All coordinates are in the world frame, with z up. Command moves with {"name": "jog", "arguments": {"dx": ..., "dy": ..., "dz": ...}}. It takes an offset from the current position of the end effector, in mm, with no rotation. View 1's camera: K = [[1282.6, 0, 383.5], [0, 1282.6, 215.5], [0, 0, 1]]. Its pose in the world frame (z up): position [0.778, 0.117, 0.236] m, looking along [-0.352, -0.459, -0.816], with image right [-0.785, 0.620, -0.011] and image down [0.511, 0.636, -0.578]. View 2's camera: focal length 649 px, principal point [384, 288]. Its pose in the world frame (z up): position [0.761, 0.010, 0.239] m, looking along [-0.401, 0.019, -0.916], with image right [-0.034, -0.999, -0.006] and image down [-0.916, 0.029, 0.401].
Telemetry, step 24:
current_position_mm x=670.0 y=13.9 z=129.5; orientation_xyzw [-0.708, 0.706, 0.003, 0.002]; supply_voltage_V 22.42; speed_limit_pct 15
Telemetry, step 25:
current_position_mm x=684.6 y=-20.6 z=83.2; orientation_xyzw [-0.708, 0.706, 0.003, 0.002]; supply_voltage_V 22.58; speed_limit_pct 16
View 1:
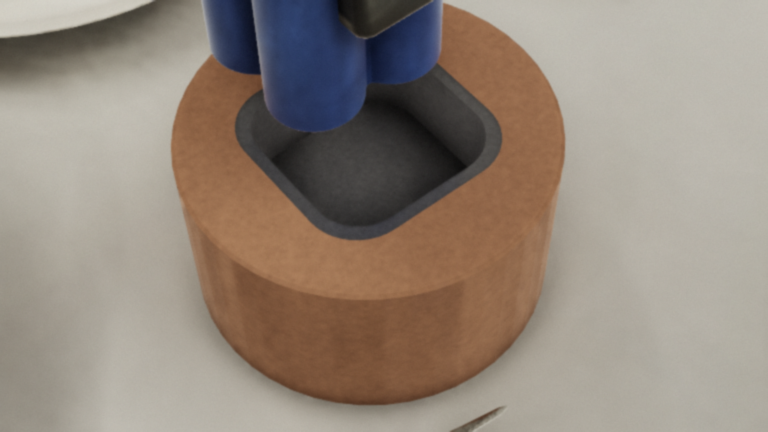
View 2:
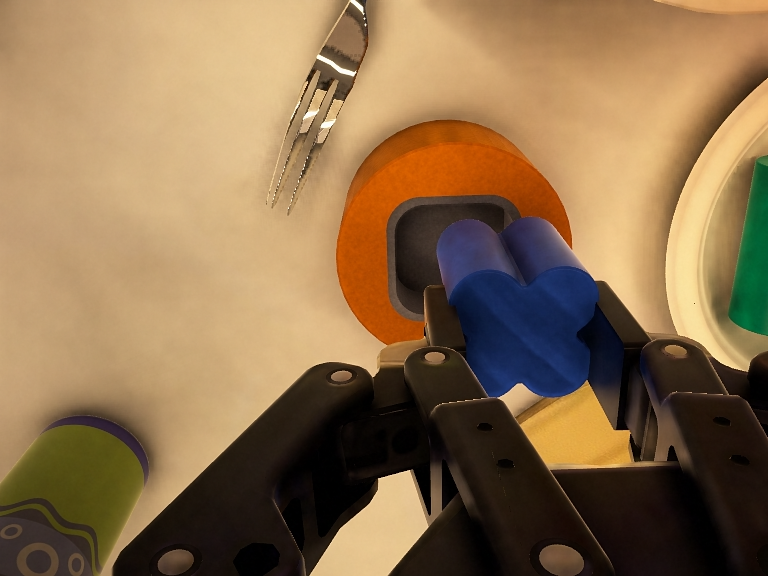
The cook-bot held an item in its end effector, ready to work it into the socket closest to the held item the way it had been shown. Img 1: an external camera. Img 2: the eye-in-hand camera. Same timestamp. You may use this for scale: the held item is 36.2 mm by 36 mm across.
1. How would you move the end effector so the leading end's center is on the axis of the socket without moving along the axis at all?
{"name": "jog", "arguments": {"dx": -0.9, "dy": 11.4, "dz": 0.0}}
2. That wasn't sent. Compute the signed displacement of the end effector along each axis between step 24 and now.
x=14.6 y=-34.5 z=-46.3
